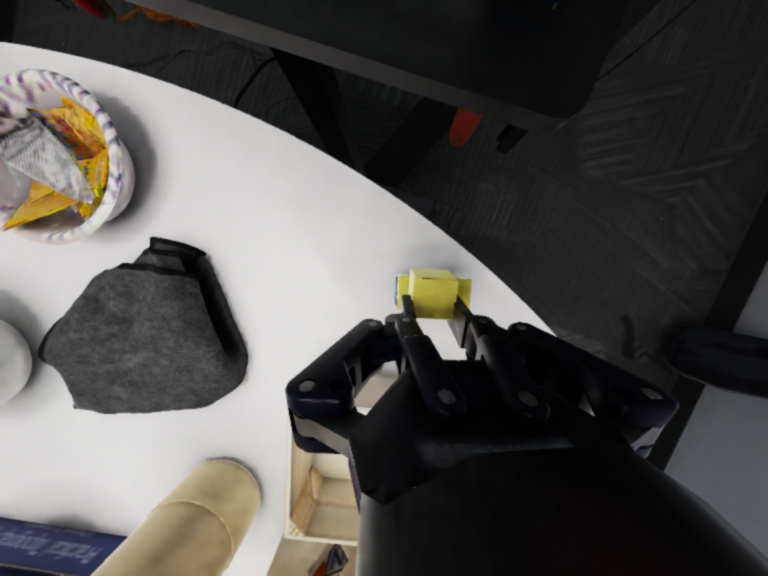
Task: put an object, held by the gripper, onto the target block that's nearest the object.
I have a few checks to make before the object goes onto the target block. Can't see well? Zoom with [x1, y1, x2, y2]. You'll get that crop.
[340, 160, 520, 340]
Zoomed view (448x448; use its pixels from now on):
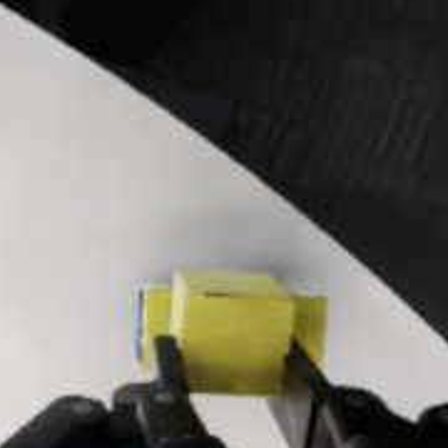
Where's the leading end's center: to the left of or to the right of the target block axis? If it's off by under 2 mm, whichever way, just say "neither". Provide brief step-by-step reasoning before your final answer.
Leading end at [218, 316], target block at [234, 335]
Gap along the axis ≈ 5.7 mm
Pushed straight on, it lands at [215, 314]
Its miss has a component of 18.5 px left
Scale that way ≈ 3.06 px/mm
Offset = 18.5 / 3.06 = 6.0 mm
So: Left
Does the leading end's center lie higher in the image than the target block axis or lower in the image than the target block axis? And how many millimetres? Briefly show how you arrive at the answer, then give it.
Leading end at [218, 316], target block at [234, 335]
Gap along the axis ≈ 5.7 mm
Pushed straight on, it lands at [215, 314]
Its miss has a component of 20.4 px toward the top of the picture
Scale that way ≈ 3.03 px/mm
Offset = 20.4 / 3.03 = 6.7 mm
So: 6.7 mm higher
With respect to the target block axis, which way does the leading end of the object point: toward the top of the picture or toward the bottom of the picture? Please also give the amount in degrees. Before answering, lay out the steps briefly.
Leading end at [218, 316]
20 mm back along its center line: [229, 338]
If it were straight, that would be at [229, 322]
The difference has a component of 16.3 px toward the bottom of the picture
At about 3.5 px/mm, that's 16.3 / 3.5 = 4.7 mm
Its tail end leans asin(4.7 / 20) = 14° that way, so its leading end points toward the top of the picture
So: 14 degrees up
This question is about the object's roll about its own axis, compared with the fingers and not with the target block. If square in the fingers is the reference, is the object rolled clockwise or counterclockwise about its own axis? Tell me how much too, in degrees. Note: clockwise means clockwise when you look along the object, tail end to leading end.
2 degrees clockwise
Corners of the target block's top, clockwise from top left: [145, 286], [329, 296], [321, 383], [140, 373]
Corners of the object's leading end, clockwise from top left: [175, 268], [272, 273], [260, 361], [167, 356]
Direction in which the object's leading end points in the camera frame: [0.03, -0.32, 0.95]
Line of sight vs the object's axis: 21 degrees
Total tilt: 13 degrees
